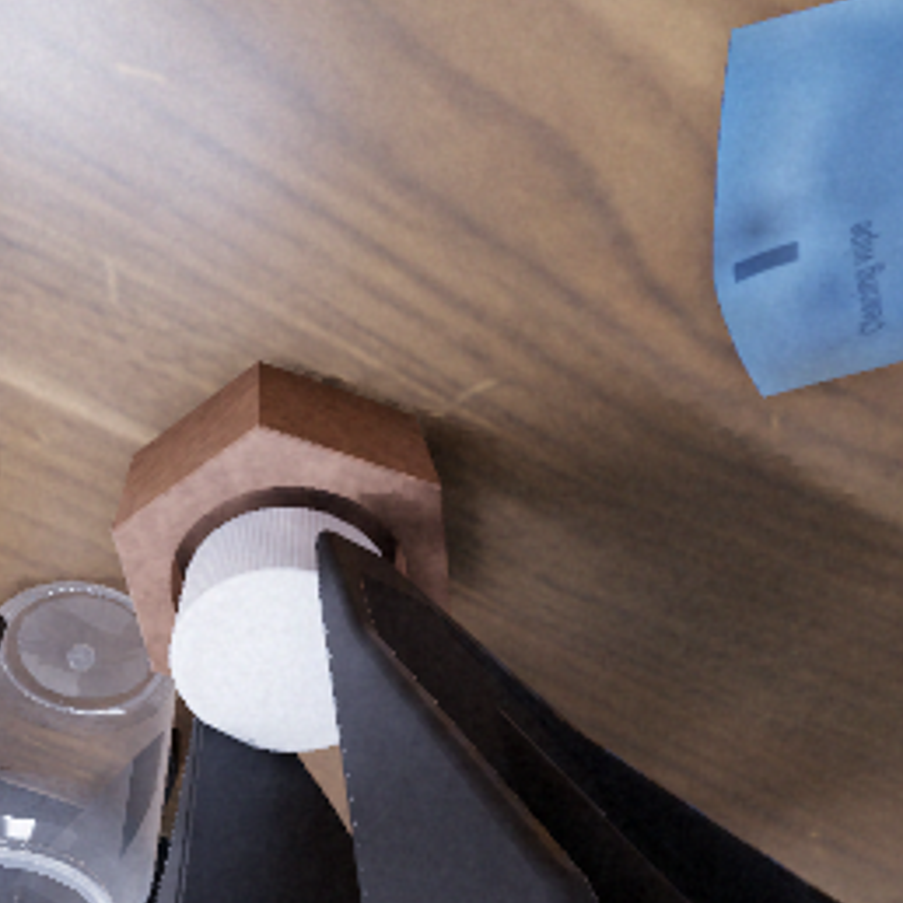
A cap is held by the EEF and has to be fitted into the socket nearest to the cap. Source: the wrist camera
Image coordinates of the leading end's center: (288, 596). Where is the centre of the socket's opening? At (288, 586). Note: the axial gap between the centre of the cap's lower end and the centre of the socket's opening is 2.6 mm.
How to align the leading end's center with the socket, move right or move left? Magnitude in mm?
Left, 0.1 mm

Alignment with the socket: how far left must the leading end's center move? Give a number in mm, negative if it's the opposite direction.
0.1

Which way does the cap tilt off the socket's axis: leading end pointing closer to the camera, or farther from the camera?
Farther

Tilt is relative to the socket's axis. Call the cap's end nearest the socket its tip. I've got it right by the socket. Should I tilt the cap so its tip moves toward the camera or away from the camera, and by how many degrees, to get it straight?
Tip toward the camera, 2.3°

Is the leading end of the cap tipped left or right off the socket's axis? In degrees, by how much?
Right, 3.3°

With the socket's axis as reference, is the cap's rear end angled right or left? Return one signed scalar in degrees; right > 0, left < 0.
-3.3

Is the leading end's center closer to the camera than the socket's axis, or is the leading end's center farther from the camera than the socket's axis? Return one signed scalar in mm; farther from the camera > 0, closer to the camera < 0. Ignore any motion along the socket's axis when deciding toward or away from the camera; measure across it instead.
0.0
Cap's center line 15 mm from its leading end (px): (286, 654)
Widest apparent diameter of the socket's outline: 237 px
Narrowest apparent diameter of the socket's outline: 187 px
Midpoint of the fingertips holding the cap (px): (293, 623)
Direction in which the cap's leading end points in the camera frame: [0.06, -0.41, 0.91]
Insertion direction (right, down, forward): [0.00, -0.44, 0.90]
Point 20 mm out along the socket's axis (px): (291, 668)
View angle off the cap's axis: 37.6°
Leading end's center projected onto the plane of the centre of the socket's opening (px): (288, 586)
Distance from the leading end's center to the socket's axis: 0.1 mm
